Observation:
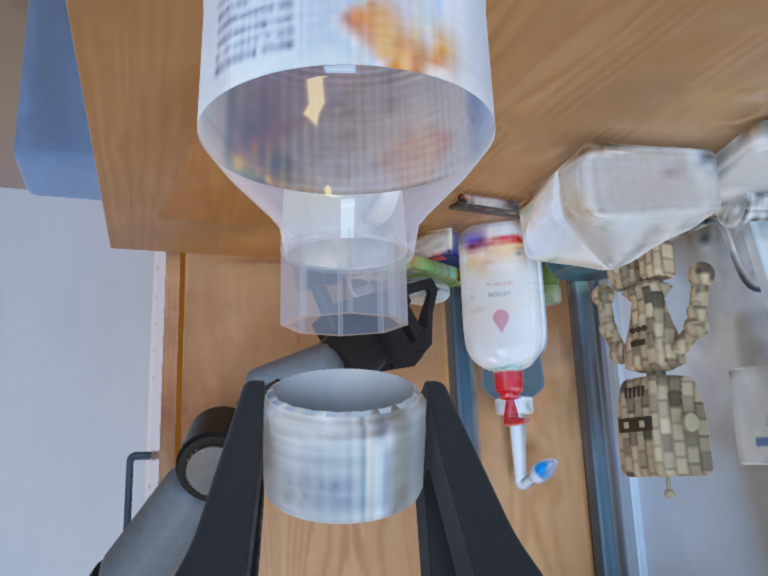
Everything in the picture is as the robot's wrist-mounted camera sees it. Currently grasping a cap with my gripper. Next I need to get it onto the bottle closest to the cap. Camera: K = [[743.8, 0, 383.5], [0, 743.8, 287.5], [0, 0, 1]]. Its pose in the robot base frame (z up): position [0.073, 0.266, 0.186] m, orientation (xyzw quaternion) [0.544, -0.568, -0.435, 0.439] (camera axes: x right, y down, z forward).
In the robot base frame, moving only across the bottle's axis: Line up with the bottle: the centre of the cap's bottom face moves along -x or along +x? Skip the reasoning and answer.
-x

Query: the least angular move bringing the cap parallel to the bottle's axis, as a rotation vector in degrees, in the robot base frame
[2, 24, 0]

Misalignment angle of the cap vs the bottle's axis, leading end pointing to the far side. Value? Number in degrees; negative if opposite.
-24

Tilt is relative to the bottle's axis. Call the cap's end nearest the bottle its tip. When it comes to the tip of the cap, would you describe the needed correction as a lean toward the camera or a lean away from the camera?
Away

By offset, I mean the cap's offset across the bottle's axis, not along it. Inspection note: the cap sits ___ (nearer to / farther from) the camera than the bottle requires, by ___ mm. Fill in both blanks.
Nearer to, 6.0 mm

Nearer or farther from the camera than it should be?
nearer

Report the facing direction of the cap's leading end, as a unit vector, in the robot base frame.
[0.40, -0.04, -0.92]

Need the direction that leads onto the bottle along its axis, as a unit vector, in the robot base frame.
[0.00, 0.00, -1.00]
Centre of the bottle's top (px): (344, 325)
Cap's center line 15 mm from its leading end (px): (343, 467)
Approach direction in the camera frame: [-0.03, -0.97, 0.24]
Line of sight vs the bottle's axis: 79°
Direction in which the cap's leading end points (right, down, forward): [0.01, -0.99, -0.17]

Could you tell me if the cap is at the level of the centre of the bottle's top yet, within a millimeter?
No
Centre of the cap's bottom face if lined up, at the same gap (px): (345, 391)
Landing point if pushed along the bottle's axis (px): (343, 318)
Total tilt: 24°
